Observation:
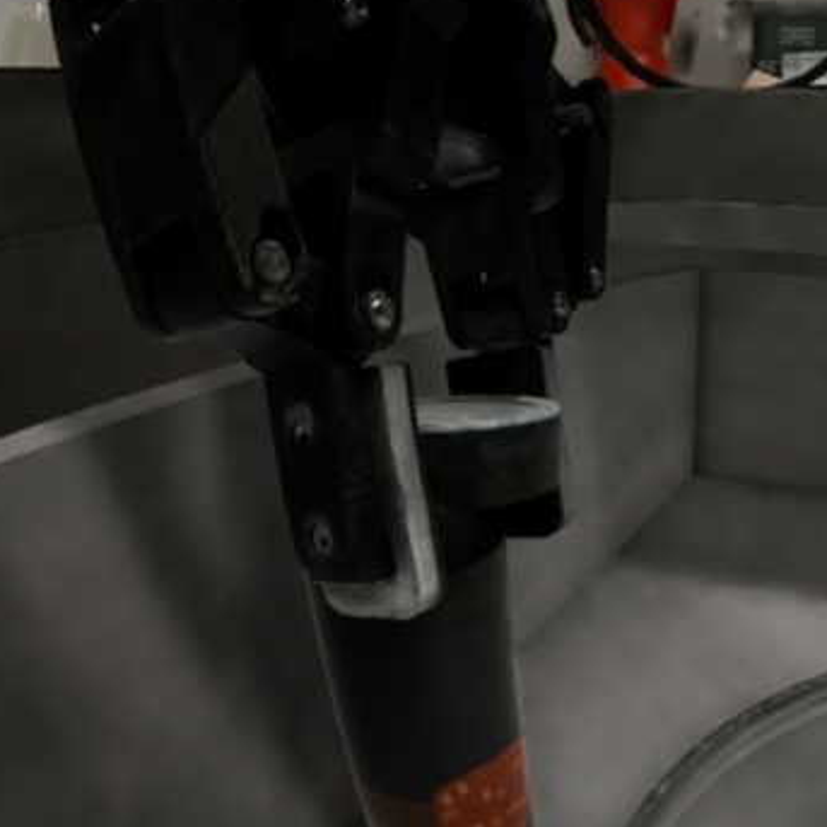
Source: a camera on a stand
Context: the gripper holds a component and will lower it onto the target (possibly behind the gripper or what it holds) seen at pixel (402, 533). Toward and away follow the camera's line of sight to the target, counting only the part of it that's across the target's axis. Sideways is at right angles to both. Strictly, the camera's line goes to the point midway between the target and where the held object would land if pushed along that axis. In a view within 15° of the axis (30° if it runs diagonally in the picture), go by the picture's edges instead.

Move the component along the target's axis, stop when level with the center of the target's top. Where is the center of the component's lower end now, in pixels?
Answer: (454, 548)

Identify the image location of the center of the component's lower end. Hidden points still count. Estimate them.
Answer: (449, 482)

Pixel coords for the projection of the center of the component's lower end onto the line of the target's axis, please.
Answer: (395, 470)

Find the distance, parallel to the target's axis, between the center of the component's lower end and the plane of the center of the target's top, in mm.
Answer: 12.7 mm

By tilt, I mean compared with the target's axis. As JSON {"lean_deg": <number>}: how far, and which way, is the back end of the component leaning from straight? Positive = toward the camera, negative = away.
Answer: {"lean_deg": -8}

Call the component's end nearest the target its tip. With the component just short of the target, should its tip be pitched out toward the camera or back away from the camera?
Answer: Back away from the camera

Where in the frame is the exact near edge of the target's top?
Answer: (404, 583)

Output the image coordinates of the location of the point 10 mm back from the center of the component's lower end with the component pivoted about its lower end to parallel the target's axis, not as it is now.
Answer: (445, 427)

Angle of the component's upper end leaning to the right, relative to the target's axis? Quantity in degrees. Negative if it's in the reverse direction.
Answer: 1

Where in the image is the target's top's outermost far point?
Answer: (401, 495)

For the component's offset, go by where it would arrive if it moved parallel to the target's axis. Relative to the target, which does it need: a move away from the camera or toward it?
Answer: away
